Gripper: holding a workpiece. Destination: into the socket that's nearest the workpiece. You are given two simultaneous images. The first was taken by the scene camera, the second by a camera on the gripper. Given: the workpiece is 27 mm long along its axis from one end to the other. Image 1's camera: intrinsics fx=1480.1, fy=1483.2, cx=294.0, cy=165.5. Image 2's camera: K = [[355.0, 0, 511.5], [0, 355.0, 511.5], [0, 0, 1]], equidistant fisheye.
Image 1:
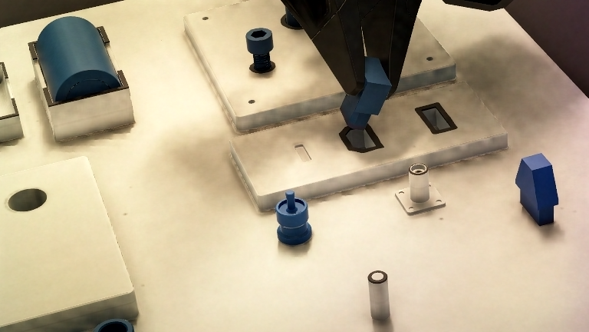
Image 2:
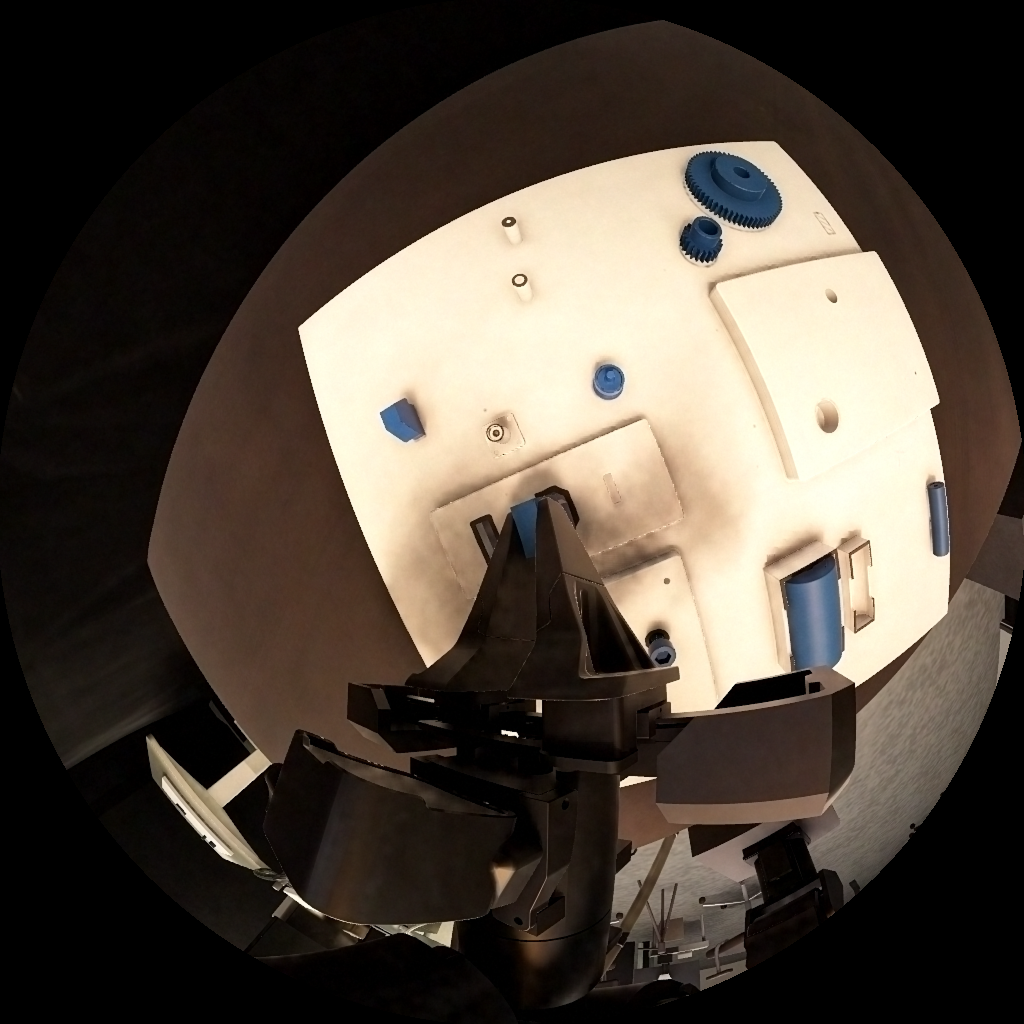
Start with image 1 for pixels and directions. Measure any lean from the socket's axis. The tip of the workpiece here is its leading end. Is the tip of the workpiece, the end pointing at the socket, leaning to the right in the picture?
No
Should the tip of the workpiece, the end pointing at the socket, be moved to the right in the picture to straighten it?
Yes
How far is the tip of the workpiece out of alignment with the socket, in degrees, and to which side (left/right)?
25.0 degrees, left
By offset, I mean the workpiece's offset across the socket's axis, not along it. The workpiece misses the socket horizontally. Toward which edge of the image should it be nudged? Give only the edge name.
right
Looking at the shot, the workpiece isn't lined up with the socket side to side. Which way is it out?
Left
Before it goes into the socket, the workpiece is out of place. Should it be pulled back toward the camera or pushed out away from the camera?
Pulled back
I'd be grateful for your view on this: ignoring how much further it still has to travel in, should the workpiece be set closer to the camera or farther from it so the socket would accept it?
closer
